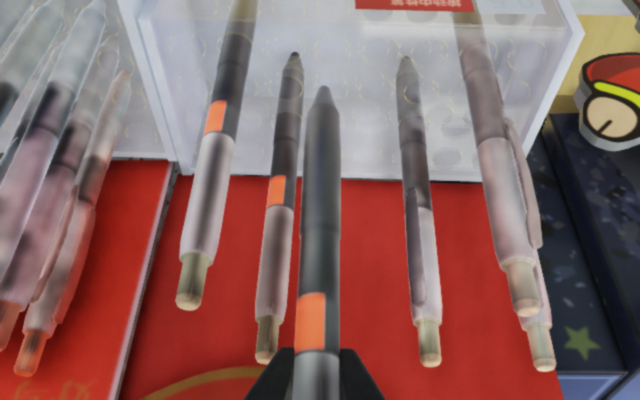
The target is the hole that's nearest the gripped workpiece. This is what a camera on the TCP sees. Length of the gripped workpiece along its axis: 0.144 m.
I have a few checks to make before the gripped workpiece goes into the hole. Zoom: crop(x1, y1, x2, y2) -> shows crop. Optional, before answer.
crop(260, 0, 430, 170)
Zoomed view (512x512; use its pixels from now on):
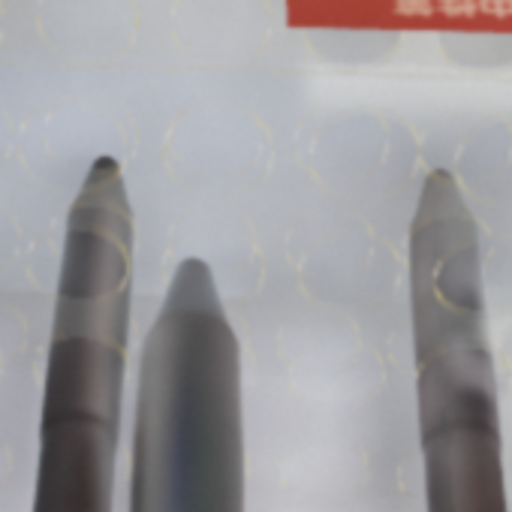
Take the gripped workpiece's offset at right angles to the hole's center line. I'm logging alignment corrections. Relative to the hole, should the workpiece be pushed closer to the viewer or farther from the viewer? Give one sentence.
It should be pushed farther from the viewer.
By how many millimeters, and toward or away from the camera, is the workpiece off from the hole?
2.3 mm toward the camera.
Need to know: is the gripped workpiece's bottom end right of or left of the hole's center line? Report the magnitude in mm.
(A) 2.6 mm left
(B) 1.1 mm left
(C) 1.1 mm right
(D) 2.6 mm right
A
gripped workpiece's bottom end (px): [192, 265]
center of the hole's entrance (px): [218, 156]
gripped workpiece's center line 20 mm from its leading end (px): [189, 396]
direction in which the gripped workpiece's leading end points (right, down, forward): [0.02, -0.78, 0.62]
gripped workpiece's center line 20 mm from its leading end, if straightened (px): [189, 393]
